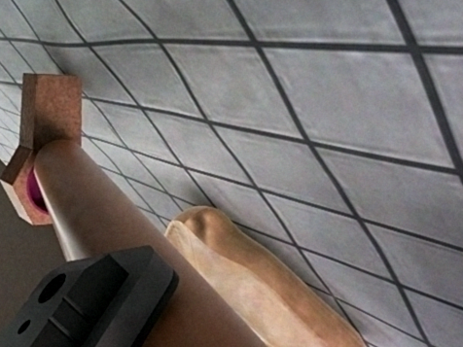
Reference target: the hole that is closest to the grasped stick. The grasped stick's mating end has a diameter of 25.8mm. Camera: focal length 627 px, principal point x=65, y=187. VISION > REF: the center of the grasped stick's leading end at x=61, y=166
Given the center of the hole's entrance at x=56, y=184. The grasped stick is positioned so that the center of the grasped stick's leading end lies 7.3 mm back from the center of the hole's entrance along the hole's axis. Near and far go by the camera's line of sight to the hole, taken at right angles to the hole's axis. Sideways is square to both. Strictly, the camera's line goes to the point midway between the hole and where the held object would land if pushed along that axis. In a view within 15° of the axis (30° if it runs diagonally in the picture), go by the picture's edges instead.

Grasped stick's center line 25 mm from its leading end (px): x=68, y=177
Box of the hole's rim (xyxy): [28, 155, 82, 212]
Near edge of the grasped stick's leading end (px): x=36, y=155
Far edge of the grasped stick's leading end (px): x=86, y=178
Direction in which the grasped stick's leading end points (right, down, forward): [-0.12, -0.21, 0.97]
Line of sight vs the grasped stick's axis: 12.4°
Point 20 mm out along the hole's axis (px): x=74, y=192
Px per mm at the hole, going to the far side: 1.9
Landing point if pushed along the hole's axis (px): x=55, y=164
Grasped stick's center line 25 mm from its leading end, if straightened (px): x=85, y=175
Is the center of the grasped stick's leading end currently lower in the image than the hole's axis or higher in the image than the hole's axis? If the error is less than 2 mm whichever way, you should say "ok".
Higher
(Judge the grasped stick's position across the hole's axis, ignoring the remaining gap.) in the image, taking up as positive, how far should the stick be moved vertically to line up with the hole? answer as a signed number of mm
-8.5 mm
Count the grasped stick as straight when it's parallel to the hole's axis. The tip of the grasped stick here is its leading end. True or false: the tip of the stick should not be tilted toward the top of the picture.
True
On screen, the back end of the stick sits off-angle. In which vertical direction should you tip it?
Up
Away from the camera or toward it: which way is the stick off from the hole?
toward
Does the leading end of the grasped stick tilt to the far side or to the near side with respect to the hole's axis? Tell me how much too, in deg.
15.5° to the far side
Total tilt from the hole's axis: 17.4°
